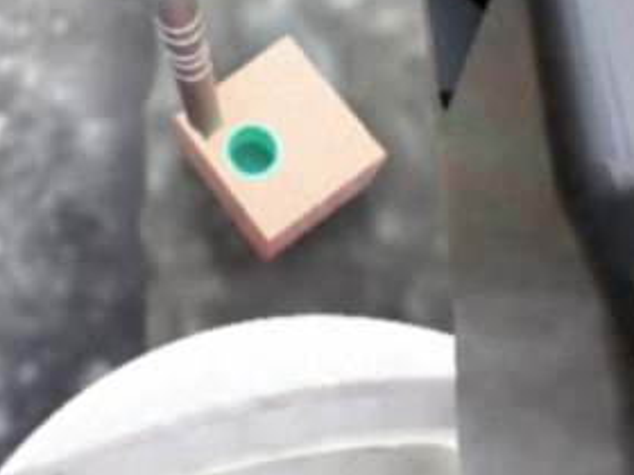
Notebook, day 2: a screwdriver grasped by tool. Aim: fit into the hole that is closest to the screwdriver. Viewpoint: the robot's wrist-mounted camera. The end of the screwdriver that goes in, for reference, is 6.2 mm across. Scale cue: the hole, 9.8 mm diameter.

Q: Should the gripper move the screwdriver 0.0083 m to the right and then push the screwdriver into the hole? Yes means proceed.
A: No. Swing the screwdriver's tail end 2° to the right and 4° toward the bottom of the picture, pivoting on its leading end. Then make that move, and push it straight in.
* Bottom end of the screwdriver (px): [209, 134]
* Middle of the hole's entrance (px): [252, 150]
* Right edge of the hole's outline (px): [277, 149]
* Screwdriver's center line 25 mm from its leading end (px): [199, 96]
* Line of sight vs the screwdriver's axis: 15°
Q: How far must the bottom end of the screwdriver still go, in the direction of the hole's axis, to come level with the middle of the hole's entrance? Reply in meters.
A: Unclear from nearly end-on: roughly 0.0030 to 0.0290 m. A side view would help.
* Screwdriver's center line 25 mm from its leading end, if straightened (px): [205, 106]
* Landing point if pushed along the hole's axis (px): [211, 152]
